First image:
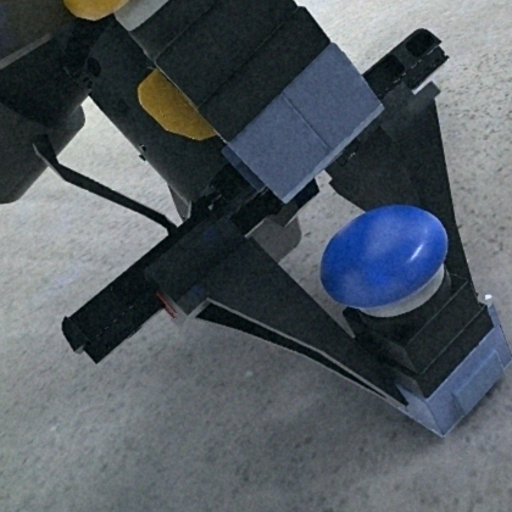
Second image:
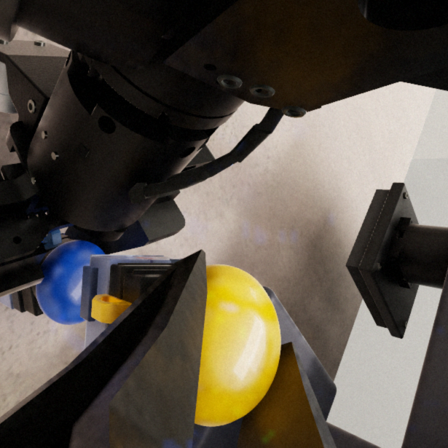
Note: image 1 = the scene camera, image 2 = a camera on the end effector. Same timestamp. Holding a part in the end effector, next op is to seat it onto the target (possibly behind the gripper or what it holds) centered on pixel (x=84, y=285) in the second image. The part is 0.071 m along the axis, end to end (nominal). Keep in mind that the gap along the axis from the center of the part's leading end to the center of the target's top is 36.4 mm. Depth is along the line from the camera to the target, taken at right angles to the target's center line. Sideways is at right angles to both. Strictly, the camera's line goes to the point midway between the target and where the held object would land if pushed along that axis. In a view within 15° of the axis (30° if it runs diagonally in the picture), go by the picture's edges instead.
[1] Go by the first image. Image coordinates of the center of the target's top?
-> (369, 234)

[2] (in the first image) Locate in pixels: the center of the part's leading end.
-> (306, 143)

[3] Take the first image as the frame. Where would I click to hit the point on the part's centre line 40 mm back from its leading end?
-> (202, 25)

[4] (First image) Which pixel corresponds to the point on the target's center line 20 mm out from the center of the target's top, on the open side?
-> (343, 183)

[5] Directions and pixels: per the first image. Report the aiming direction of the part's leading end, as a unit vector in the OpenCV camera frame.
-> [0.62, 0.61, 0.49]

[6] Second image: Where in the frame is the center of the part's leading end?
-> (122, 303)

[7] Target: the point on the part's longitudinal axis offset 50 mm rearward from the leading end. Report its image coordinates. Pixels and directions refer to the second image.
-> (192, 330)

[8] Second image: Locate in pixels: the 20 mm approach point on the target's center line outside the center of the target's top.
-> (107, 295)

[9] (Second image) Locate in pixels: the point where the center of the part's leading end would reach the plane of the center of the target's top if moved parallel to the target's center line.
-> (77, 285)

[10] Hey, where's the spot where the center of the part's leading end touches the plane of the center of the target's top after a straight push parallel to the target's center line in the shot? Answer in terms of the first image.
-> (357, 241)

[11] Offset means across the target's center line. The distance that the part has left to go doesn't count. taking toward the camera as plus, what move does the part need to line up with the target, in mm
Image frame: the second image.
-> -4 mm

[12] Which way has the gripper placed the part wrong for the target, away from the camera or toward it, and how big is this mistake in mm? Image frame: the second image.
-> Toward the camera, 4 mm.

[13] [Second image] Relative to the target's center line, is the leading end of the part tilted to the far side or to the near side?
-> far side

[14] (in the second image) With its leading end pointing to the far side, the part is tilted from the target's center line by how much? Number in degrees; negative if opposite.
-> 13
